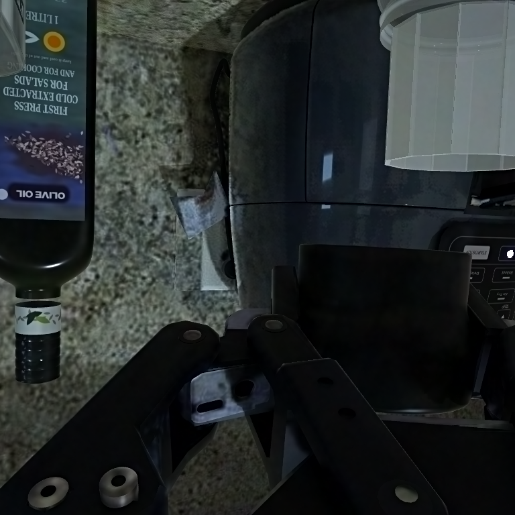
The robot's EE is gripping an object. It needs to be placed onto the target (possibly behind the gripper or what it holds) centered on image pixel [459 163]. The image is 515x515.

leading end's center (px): (382, 248)
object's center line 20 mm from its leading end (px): (379, 319)
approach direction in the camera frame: [0.04, -1.00, -0.07]
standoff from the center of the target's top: 24.4 mm
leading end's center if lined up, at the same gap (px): (453, 250)
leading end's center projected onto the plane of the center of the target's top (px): (387, 160)
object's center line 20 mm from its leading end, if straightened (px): (379, 318)
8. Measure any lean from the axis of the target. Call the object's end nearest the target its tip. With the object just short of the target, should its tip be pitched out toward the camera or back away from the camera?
Out toward the camera
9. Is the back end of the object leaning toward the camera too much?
Yes
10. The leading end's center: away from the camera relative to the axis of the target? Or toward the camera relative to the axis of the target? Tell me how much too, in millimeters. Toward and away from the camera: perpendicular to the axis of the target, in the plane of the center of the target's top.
toward, 6.9 mm
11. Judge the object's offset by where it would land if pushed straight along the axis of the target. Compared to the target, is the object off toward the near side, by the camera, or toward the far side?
Toward the near side, 6.9 mm.
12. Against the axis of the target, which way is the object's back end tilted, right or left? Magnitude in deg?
0°
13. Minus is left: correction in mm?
19.1 mm
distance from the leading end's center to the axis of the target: 20.3 mm
